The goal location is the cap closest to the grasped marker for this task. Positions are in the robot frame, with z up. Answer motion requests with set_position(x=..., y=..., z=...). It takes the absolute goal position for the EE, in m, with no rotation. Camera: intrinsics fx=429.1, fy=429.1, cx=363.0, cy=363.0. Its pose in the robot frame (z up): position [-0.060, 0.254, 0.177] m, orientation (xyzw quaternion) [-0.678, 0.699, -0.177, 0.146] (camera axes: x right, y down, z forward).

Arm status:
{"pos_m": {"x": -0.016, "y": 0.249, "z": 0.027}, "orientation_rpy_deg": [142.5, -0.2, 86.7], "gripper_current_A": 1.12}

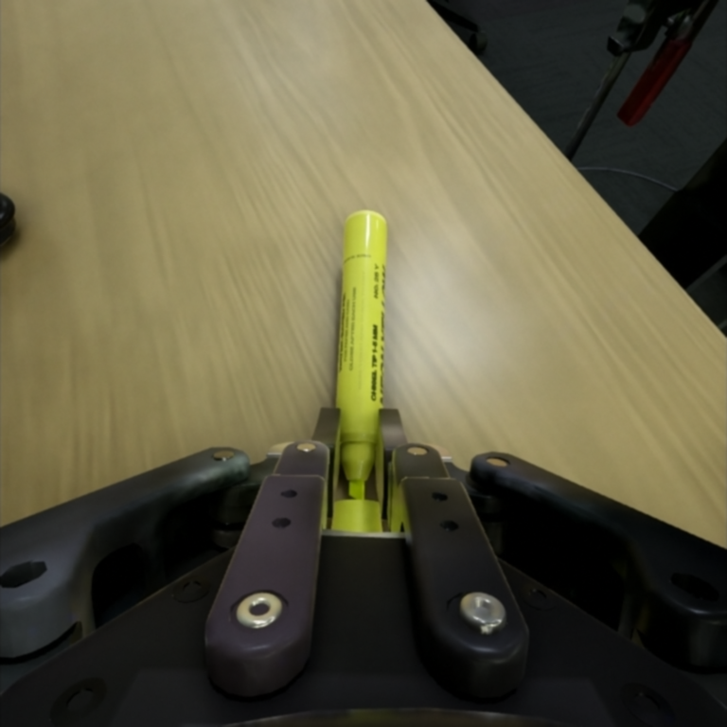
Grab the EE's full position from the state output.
{"x": -0.016, "y": 0.249, "z": 0.027}
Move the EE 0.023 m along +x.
set_position(x=0.007, y=0.249, z=0.027)
